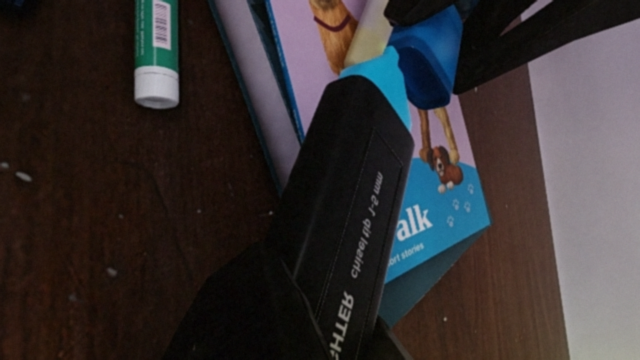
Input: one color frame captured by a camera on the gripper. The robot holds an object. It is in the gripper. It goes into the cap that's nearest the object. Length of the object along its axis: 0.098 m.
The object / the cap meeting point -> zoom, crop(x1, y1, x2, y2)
crop(280, 0, 470, 190)
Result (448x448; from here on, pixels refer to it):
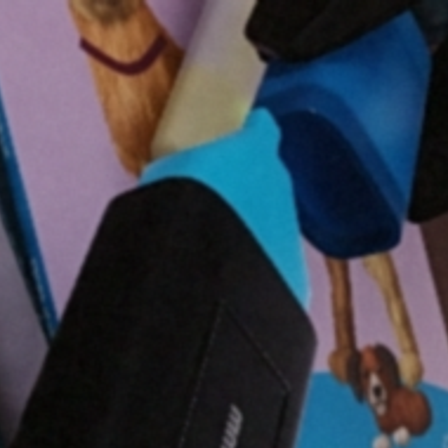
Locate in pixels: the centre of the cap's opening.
(323, 191)
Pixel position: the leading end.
(265, 119)
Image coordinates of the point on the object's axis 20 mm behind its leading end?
(227, 245)
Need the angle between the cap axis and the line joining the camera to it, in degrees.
48
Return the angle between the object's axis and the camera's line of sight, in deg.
39
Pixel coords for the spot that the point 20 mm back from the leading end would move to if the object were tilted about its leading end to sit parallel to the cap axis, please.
(221, 257)
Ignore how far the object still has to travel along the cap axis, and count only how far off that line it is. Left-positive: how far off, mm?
9.1 mm
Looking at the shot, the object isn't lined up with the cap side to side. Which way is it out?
Left
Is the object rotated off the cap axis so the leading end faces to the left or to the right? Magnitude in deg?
1° left
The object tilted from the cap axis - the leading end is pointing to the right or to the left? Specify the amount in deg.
1° left
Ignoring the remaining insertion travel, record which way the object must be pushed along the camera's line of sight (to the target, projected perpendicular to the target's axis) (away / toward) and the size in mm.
Away, 14.1 mm
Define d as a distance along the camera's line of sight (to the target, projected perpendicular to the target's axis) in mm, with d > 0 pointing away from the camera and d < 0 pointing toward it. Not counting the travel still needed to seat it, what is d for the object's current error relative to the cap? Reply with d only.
-14.1
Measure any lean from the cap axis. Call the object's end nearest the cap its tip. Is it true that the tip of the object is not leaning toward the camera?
Yes
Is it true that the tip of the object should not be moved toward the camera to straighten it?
No
